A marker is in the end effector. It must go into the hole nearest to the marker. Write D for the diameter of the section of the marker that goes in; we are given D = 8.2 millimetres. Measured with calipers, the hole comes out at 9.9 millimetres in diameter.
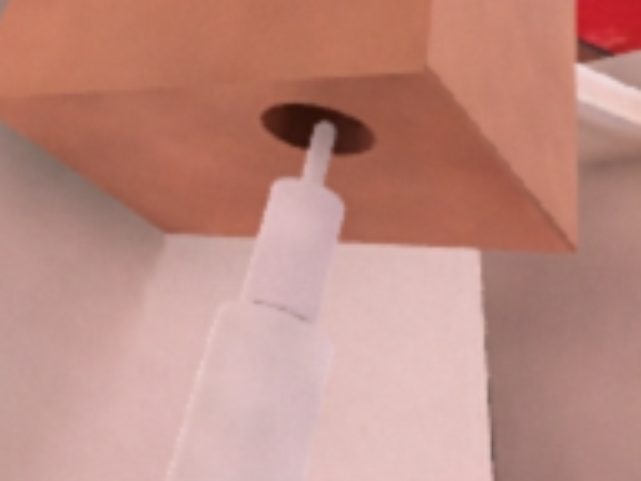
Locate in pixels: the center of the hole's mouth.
(317, 130)

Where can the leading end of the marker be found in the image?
(327, 123)

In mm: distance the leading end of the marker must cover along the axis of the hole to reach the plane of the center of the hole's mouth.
1 mm

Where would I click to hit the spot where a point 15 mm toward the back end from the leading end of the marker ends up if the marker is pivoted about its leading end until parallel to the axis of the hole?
(293, 326)

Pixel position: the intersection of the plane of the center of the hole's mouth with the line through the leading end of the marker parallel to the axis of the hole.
(329, 108)

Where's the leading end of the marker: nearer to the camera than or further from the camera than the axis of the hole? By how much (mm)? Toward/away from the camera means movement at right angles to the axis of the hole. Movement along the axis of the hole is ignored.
5 mm nearer

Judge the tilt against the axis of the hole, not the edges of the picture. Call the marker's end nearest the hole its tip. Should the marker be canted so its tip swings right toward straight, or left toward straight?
Left

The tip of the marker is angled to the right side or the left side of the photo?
It is angled to the right side.
